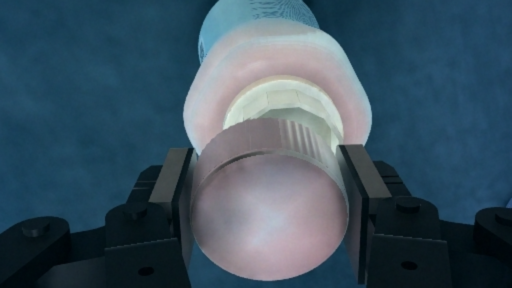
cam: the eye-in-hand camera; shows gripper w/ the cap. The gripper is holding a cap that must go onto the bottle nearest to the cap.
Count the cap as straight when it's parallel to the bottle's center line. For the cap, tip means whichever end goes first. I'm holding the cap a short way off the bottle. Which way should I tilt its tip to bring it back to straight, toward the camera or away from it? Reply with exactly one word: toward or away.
away

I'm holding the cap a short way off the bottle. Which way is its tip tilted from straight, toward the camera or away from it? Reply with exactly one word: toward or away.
toward

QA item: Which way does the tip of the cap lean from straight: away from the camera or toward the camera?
The tip leans 7° toward the camera.

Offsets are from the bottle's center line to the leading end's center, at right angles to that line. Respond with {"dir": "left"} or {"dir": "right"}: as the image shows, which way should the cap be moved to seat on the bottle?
{"dir": "right"}

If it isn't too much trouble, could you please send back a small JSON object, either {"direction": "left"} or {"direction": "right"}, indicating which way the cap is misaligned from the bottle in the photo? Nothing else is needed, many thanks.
{"direction": "left"}

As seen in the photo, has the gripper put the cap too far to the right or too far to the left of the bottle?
It has put it too far to the left.

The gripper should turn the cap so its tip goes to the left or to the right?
So the tip goes to the left.

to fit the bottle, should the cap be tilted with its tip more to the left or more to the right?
left

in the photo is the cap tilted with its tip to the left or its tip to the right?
right
